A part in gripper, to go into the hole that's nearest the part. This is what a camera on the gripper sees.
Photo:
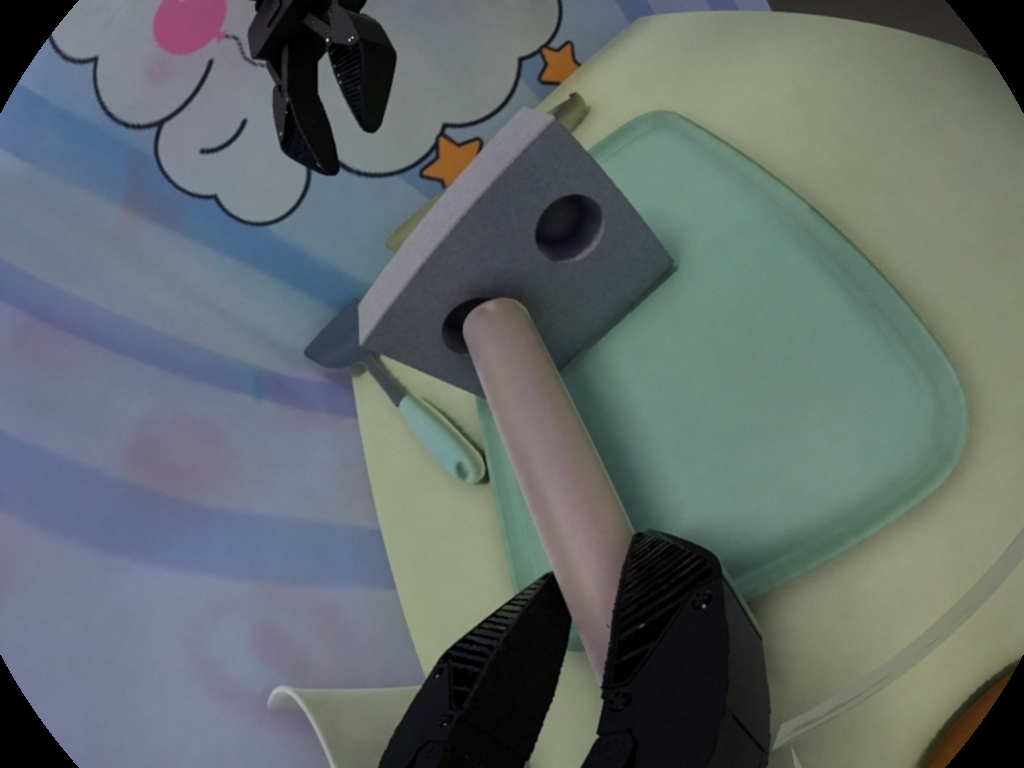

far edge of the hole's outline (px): (489, 352)
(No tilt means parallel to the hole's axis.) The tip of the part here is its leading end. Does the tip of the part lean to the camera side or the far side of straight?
It leans to the camera side, by 11°.
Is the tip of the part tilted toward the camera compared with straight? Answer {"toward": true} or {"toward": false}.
{"toward": true}
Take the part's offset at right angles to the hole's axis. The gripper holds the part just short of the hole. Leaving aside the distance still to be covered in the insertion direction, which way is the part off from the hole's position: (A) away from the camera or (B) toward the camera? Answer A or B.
B
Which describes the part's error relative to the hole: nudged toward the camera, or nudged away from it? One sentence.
It's nudged toward the camera.
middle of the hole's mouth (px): (477, 328)
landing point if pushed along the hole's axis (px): (491, 315)
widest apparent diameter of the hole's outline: 72 px
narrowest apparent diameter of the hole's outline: 56 px
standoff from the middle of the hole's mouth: 4.0 mm
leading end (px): (494, 320)
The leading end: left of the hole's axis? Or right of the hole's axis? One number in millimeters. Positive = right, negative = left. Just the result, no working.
+8.4
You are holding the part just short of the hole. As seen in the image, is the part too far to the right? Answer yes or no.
Yes
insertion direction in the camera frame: [-0.31, -0.68, 0.66]
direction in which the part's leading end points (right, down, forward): [-0.33, -0.80, 0.50]
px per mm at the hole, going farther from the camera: 1.7
